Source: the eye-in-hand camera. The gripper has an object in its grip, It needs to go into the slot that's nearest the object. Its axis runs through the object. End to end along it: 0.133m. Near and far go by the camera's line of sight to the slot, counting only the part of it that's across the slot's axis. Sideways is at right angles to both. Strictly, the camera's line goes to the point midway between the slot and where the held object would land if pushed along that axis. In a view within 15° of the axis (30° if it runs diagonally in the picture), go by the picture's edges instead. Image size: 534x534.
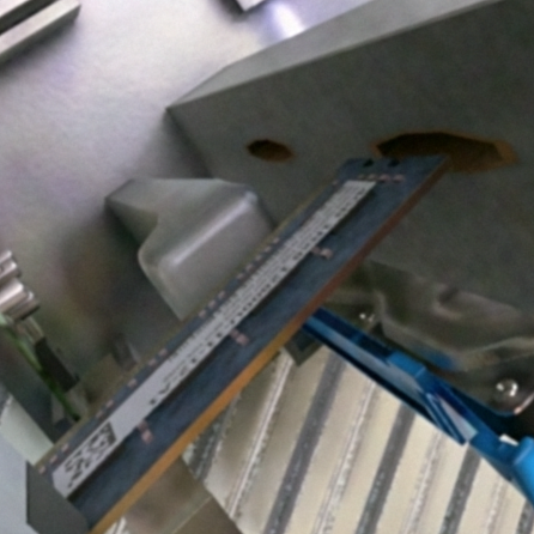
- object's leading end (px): (394, 160)
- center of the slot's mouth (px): (429, 150)
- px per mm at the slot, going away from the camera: 2.8
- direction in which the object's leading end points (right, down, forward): [0.69, -0.64, 0.34]
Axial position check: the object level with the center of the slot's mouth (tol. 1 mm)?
no
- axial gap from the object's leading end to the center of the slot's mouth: 4 mm
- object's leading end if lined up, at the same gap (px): (409, 168)
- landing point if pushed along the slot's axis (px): (415, 143)
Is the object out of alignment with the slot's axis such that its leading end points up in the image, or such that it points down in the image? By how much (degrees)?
5 degrees up
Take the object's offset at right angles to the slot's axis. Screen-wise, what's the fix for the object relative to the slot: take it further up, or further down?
Take it further down on the screen.
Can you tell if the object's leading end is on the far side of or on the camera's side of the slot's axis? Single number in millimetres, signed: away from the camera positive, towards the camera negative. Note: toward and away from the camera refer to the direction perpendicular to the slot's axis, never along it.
+2
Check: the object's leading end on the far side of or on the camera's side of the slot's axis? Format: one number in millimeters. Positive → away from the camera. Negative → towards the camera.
+2
